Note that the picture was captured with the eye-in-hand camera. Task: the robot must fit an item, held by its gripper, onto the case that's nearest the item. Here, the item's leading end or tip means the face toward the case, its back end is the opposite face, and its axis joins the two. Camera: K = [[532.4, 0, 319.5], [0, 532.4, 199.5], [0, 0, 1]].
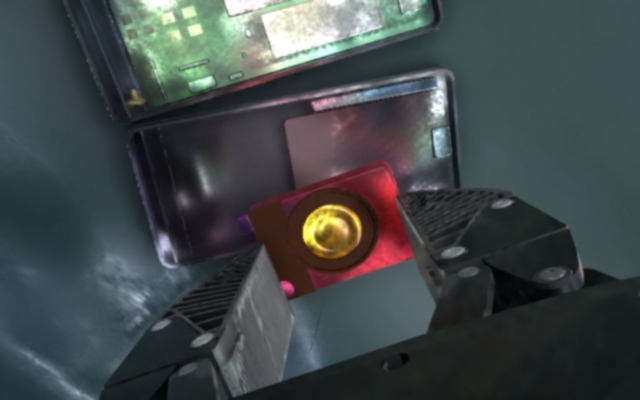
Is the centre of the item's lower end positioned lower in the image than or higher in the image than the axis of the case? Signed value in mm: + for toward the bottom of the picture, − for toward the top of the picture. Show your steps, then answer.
Leading end at (332, 227), case at (307, 169)
Gap along the axis ≈ 16.2 mm
Pushed straight on, it lands at (323, 212)
Its miss has a component of 43.5 px toward the bottom of the picture
Scale that way ≈ 2.75 px/mm
Offset = 43.5 / 2.75 = 15.8 mm
Final answer: +15.8
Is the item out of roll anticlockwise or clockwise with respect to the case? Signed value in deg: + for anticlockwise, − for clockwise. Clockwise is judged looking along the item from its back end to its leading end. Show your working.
Across its leading end, its midline runs from (265, 250) to (401, 204)
Matched to the case, that would run from (262, 239) to (404, 216)
So it's rolled about 10° anticlockwise
Final answer: +10
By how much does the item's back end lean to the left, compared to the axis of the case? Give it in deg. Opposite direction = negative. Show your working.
Leading end at (332, 227)
10 mm back along its center line: (334, 238)
If it were straight, that would be at (339, 238)
The difference has a component of 5.2 px to the left
At about 3.17 px/mm, that's 5.2 / 3.17 = 1.6 mm
Its back end leans asin(1.6 / 10) = 9° that way, so its leading end points to the right
Final answer: +9
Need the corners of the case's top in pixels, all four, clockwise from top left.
(120, 129), (454, 65), (466, 204), (162, 272)
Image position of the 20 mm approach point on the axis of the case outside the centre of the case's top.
(317, 184)
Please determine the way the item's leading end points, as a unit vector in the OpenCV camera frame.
[-0.02, -0.30, 0.95]
